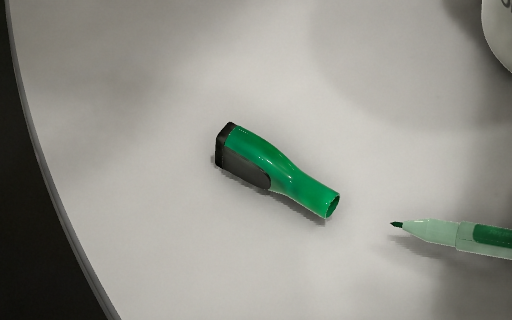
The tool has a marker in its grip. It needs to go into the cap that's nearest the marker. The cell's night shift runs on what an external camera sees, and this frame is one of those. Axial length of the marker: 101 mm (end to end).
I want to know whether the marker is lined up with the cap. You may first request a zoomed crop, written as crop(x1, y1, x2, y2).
crop(290, 110, 460, 280)
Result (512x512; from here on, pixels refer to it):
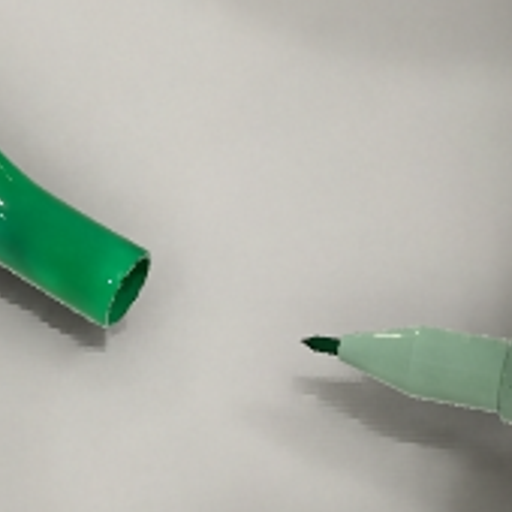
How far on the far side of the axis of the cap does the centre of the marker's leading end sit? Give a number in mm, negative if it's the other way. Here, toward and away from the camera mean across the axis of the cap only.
-1.7
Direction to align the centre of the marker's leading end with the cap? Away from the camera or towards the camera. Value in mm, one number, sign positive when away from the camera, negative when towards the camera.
1.7
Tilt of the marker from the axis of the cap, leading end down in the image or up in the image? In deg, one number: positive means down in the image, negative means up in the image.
20
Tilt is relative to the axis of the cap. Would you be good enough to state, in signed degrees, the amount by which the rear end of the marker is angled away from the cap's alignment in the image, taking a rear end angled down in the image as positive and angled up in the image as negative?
-20°
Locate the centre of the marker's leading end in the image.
(298, 340)
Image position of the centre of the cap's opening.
(128, 290)
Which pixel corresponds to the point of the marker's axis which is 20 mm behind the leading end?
(468, 370)
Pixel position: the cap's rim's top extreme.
(147, 257)
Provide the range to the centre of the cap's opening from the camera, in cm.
59.7 cm
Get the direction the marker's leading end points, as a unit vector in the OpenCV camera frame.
[-0.95, -0.16, 0.29]
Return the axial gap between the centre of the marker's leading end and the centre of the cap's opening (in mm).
20.9 mm
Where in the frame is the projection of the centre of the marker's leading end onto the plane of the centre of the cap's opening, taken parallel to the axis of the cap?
(146, 252)
